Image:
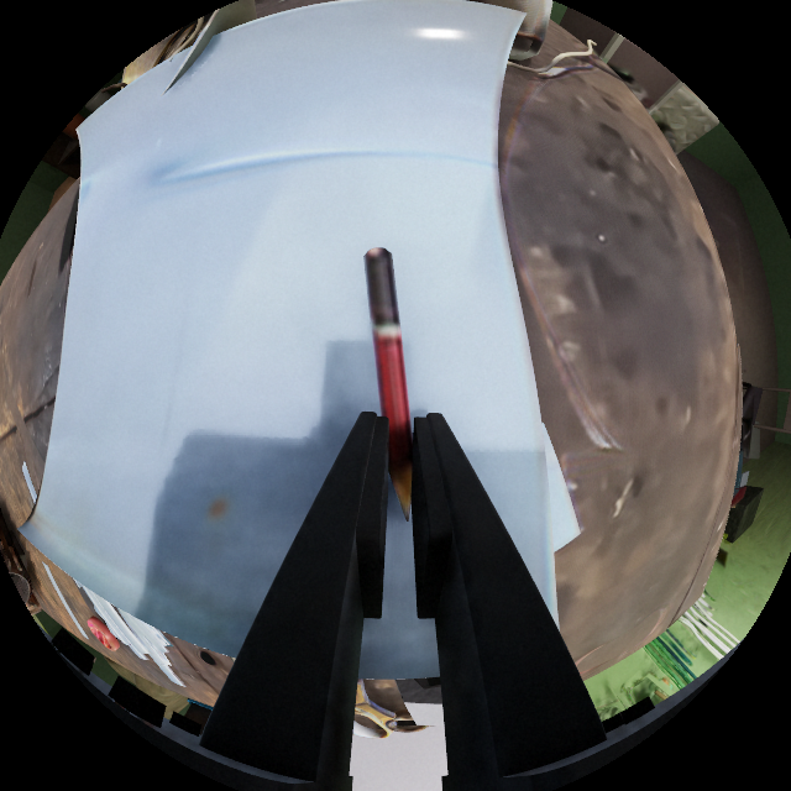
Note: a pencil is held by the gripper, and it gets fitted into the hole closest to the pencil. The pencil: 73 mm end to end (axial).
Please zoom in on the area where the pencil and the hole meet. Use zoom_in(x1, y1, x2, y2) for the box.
zoom_in(220, 351, 660, 791)
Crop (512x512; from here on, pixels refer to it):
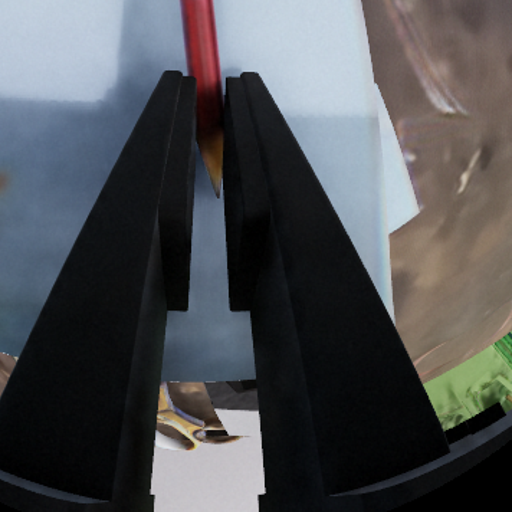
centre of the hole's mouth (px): [246, 378]
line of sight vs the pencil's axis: 60°
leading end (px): [218, 197]
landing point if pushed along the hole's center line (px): [262, 369]
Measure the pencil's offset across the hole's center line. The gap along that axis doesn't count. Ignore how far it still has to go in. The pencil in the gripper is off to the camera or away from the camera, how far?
Away from the camera, 2.1 mm.
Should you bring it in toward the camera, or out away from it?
In toward the camera
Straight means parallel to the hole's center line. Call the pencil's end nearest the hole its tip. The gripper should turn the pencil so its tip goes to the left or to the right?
So the tip goes to the right.
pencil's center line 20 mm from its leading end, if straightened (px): [199, 120]
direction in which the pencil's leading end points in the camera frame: [0.11, 0.99, 0.10]
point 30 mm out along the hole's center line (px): [231, 333]
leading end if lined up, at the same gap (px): [194, 208]
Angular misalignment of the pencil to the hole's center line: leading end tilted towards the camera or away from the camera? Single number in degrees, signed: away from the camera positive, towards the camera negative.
2
